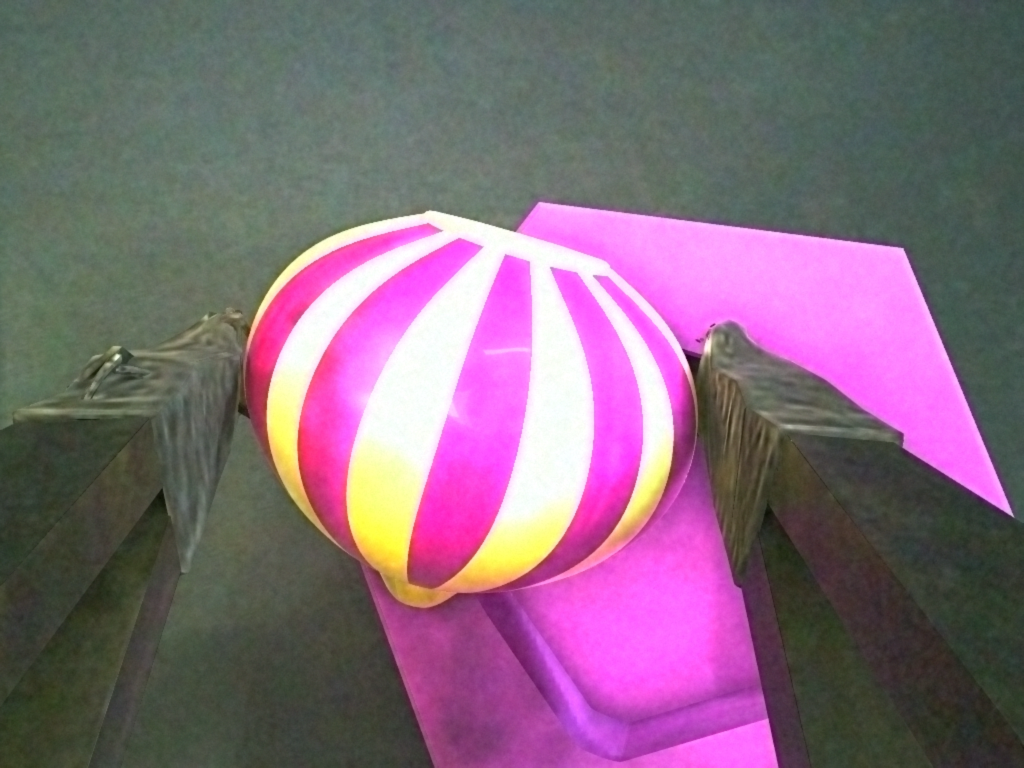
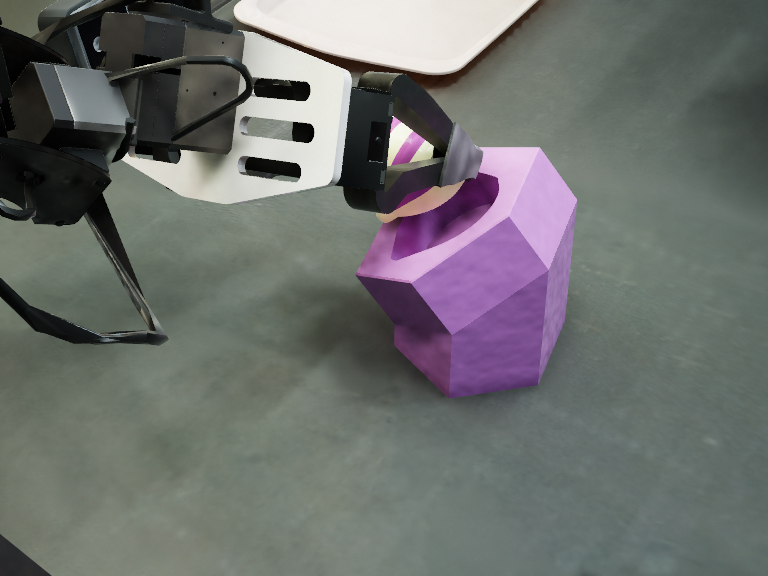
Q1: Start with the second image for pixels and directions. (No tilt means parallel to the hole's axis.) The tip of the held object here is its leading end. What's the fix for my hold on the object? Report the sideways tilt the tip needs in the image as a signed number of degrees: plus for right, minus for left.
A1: -8°
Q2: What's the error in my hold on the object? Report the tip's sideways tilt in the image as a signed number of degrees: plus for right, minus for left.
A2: 8°
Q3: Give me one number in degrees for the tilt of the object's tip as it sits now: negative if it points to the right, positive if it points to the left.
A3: -8°
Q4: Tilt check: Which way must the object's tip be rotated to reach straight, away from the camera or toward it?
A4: The tip must be rotated 19° toward the camera.
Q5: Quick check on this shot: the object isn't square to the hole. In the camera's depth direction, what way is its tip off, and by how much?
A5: Away from the camera, 19°
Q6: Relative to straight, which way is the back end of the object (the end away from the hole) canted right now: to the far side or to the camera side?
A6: Camera side
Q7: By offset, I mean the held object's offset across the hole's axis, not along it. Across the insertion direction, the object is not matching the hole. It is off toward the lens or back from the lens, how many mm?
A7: Back from the lens, 30.3 mm.
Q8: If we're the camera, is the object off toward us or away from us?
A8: away from us
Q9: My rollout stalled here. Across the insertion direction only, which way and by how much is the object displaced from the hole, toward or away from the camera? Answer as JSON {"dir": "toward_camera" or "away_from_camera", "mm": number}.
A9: {"dir": "away_from_camera", "mm": 30.3}
